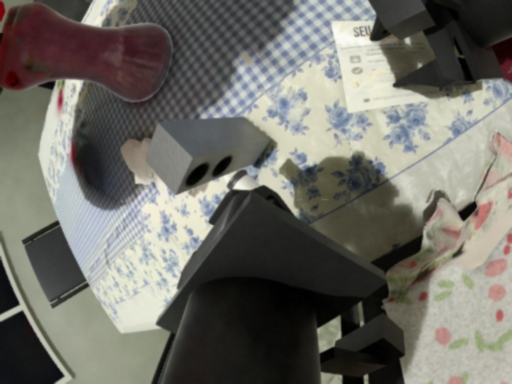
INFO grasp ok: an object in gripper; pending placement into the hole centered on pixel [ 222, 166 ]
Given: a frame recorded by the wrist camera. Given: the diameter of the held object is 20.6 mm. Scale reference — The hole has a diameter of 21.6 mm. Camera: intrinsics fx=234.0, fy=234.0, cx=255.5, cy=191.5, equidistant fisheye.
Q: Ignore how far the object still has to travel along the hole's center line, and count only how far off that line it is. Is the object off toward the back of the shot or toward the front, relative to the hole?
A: Toward the front

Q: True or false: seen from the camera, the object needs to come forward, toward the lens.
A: False
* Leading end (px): [235, 178]
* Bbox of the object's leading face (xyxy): [226, 168, 244, 188]
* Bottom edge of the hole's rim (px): [213, 175]
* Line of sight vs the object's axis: 73°
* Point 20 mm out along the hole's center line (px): [238, 181]
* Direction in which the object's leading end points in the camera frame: [-0.72, -0.67, 0.20]
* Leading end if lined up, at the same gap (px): [238, 181]
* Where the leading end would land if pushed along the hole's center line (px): [218, 162]
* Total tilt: 1°
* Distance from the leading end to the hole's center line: 12 mm
